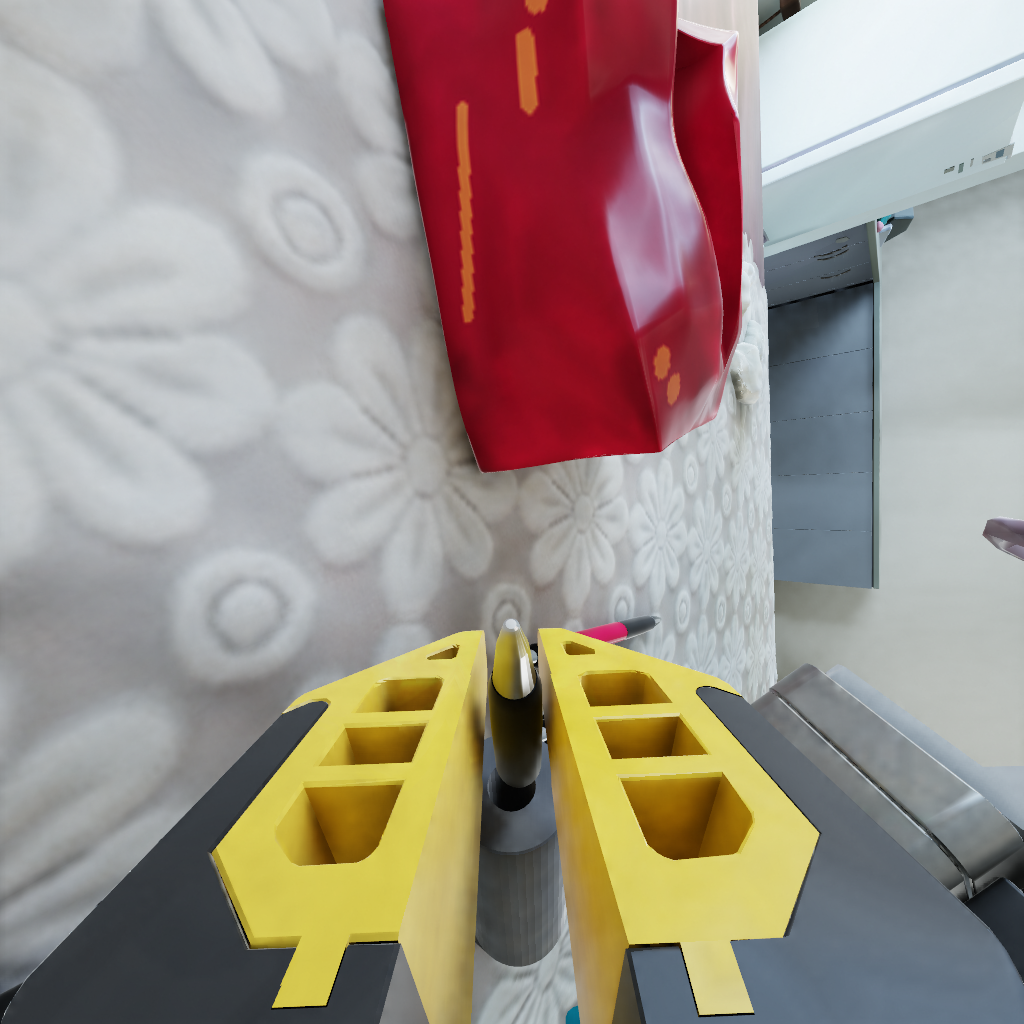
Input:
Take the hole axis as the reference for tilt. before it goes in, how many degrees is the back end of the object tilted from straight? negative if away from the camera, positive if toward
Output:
+16°
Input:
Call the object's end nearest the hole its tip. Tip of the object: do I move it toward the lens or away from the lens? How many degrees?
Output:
Toward the lens, 16°
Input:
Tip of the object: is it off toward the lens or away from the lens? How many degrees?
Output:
Away from the lens, 16°
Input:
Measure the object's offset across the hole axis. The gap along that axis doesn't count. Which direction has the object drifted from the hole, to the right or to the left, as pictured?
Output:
It has drifted to the right.
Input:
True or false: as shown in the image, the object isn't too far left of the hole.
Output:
True
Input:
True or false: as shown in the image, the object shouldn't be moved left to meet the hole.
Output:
False
